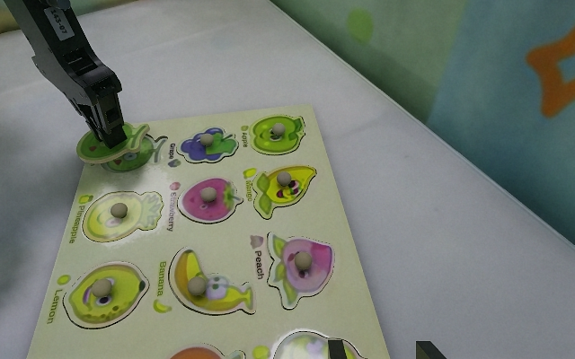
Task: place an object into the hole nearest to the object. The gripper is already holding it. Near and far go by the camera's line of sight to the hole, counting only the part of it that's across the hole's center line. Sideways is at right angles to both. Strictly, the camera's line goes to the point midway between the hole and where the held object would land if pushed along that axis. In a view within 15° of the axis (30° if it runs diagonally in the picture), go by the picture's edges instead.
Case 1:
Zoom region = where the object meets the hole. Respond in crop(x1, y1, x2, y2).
crop(40, 90, 190, 240)
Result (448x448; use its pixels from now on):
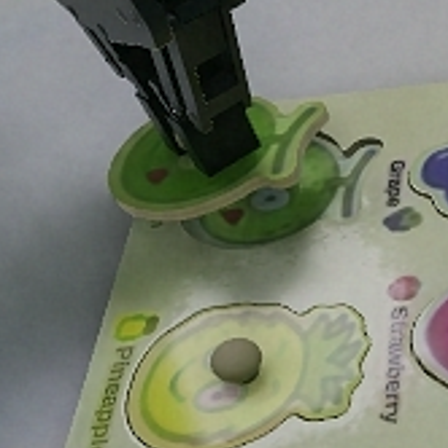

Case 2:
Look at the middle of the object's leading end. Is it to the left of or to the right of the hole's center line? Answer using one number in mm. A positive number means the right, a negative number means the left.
-11.6

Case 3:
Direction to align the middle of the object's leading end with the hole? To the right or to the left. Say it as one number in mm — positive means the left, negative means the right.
-11.6

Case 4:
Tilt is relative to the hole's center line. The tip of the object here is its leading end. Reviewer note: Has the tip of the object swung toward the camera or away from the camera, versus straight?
The tip has swung 5° toward the camera.

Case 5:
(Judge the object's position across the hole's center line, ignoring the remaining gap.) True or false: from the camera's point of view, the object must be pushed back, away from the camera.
True

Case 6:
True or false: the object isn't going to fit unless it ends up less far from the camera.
False
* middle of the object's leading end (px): [225, 154]
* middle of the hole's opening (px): [283, 180]
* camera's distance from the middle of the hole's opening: 37.5 cm
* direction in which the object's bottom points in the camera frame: [0.08, 0.70, 0.71]
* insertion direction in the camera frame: [0.02, 0.65, 0.76]
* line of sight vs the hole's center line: 50°
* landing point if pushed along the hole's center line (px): [250, 200]
